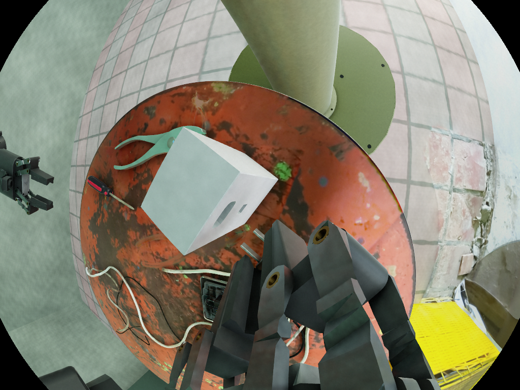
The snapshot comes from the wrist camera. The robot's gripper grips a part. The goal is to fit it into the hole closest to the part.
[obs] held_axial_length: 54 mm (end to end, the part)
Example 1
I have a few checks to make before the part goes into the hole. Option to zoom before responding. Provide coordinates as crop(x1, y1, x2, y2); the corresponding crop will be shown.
crop(170, 180, 270, 280)
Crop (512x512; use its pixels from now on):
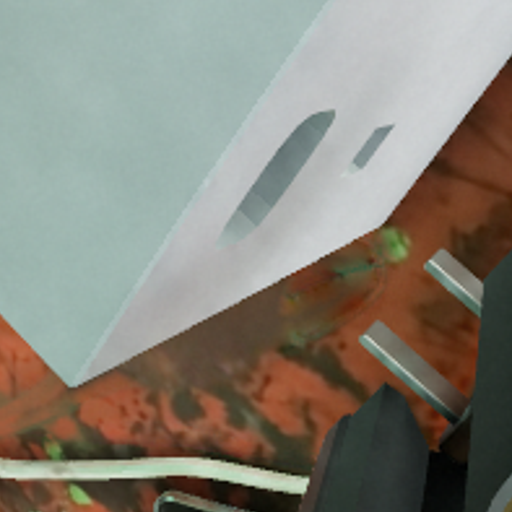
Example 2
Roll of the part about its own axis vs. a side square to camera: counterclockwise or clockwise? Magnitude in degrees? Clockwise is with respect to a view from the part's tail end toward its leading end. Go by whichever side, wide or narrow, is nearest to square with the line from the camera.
counterclockwise, 23 degrees
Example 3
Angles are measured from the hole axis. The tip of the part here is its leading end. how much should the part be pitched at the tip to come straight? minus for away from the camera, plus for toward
-4°
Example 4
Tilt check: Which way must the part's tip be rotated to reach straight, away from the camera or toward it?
The tip must be rotated 4° away from the camera.
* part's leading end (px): (399, 293)
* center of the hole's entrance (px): (275, 180)
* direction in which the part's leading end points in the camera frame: [-0.75, -0.65, 0.12]
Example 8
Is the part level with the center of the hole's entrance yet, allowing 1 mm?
no
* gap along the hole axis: 21.3 mm
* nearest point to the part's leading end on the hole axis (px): (402, 289)
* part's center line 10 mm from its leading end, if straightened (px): (461, 345)
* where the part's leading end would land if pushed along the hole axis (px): (273, 184)
